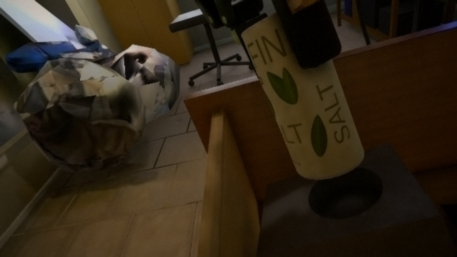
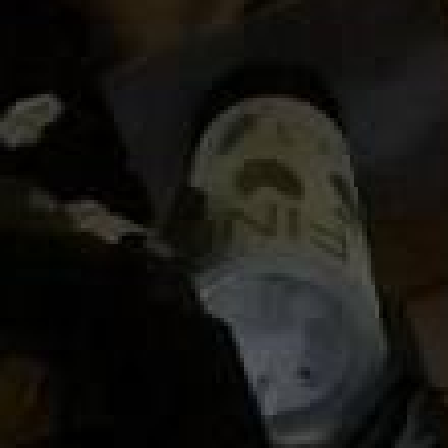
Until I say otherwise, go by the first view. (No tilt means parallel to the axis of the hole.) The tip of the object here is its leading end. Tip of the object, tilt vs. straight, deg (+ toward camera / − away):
6°

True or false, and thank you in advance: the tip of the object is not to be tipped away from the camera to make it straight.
False

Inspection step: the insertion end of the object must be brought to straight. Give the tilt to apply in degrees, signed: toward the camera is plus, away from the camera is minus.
-6°

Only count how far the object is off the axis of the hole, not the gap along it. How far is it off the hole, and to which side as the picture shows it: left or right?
1 mm to the right

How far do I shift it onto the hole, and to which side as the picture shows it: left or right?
1 mm to the left

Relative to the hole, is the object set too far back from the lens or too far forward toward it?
Too far back from the lens, 3 mm.

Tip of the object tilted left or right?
Left

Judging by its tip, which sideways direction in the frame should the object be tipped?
Right
